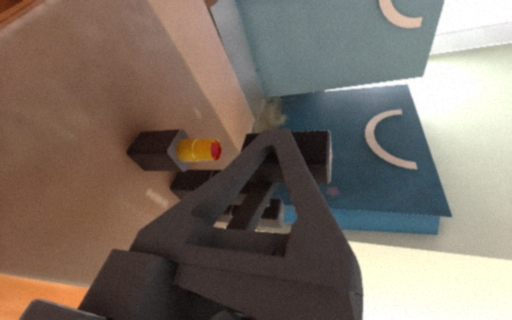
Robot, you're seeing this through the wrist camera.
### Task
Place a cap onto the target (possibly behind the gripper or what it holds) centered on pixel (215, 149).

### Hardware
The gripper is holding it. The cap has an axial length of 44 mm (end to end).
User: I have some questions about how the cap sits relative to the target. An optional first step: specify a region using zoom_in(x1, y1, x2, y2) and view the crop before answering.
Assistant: zoom_in(150, 70, 340, 260)
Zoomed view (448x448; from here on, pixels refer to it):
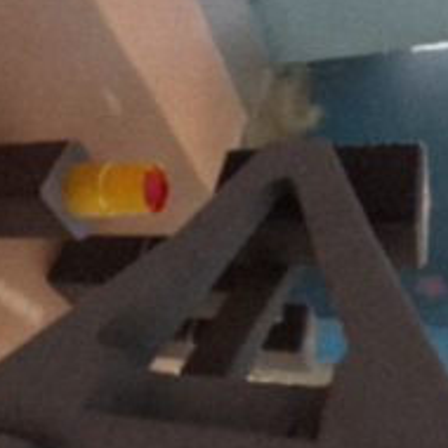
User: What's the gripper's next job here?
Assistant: Shift the cap 5 mm up in the image. Then slide it straight on.
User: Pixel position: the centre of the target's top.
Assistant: (155, 187)
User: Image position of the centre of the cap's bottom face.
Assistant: (232, 206)
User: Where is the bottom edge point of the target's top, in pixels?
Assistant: (156, 213)
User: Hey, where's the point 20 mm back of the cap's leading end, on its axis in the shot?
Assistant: (314, 206)
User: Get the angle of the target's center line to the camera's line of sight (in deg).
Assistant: 59
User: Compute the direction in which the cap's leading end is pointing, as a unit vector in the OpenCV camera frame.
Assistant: [-0.93, -0.01, 0.36]
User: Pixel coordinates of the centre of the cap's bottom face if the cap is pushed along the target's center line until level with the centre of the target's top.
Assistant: (155, 207)
